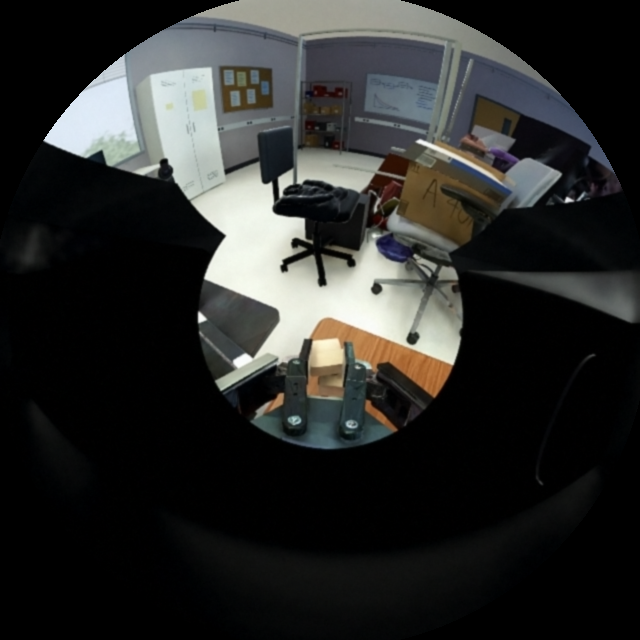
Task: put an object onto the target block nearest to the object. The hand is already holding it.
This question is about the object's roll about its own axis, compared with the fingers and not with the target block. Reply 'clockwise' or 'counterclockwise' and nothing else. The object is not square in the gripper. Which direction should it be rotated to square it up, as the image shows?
clockwise
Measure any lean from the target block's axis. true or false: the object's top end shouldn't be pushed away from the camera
true
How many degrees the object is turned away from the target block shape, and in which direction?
15° counterclockwise
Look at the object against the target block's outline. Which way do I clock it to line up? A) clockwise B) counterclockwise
A
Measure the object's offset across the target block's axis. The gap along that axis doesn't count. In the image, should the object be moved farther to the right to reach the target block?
Yes
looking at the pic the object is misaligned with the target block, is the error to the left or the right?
to the left
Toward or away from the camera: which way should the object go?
Toward the camera
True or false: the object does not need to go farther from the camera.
True
